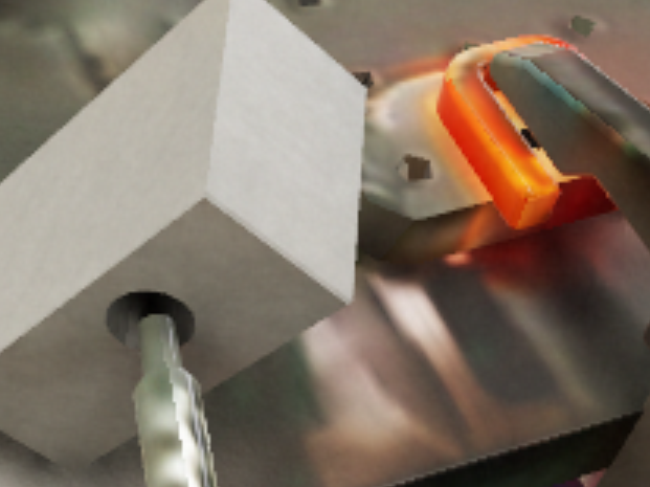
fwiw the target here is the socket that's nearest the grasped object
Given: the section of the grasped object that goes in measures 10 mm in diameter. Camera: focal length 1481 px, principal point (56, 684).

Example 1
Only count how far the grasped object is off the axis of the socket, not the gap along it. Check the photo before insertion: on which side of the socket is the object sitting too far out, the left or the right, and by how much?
The right, 1 mm

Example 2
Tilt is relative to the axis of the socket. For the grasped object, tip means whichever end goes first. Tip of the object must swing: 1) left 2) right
2

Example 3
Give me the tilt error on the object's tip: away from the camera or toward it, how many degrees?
Away from the camera, 3°

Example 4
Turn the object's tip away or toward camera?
toward
